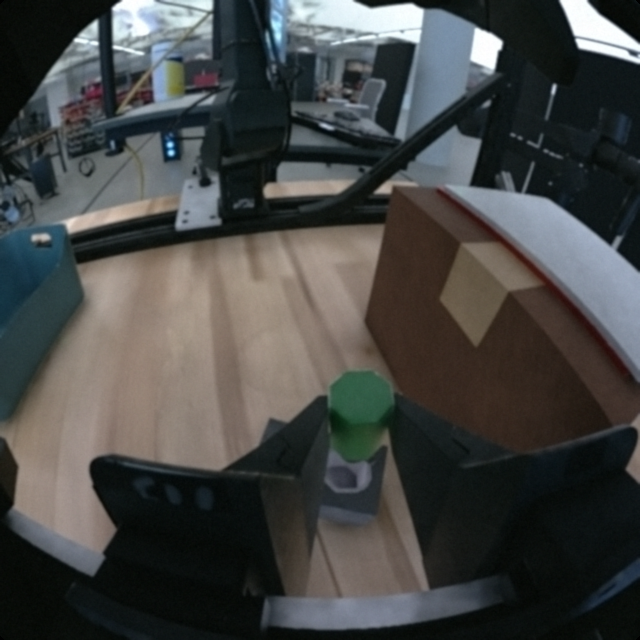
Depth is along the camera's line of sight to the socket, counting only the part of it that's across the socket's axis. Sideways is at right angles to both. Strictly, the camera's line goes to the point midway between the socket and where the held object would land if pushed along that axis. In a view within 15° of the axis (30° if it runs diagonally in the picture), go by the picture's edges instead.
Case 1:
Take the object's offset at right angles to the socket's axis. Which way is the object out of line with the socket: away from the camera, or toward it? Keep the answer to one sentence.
It is out of line away from the camera.
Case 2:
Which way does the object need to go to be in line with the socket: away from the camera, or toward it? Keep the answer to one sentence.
It needs to go toward the camera.
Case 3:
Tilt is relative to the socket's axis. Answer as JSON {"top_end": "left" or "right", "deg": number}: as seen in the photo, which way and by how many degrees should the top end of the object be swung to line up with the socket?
{"top_end": "right", "deg": 6}
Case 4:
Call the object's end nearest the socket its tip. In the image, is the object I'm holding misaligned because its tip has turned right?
Yes
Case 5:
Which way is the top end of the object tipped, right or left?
It's tipped left.
